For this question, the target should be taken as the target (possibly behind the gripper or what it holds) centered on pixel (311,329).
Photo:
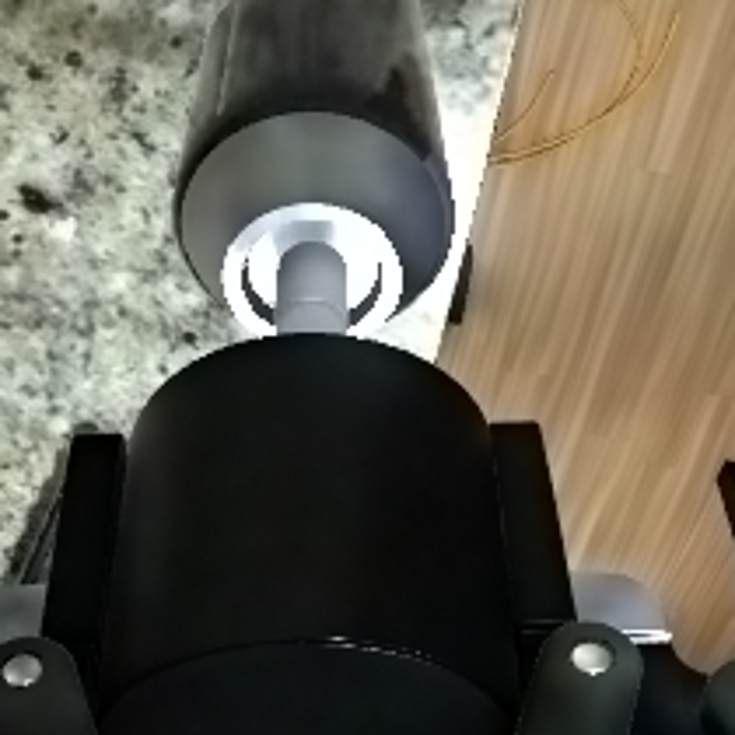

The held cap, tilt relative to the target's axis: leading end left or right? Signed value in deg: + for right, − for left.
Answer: 0
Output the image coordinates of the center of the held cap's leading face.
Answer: [311, 467]
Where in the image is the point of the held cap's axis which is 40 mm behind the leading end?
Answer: [306, 714]
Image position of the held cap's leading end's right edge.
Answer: [493, 471]
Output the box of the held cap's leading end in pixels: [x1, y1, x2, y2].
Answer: [129, 332, 495, 577]
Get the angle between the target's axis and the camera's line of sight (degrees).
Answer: 36 degrees
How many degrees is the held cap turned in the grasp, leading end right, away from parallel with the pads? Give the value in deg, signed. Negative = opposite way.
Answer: 1
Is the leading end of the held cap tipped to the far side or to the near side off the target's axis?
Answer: near side
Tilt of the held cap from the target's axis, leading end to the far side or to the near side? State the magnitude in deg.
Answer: near side, 6 degrees
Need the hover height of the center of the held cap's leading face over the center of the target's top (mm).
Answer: 32.2 mm
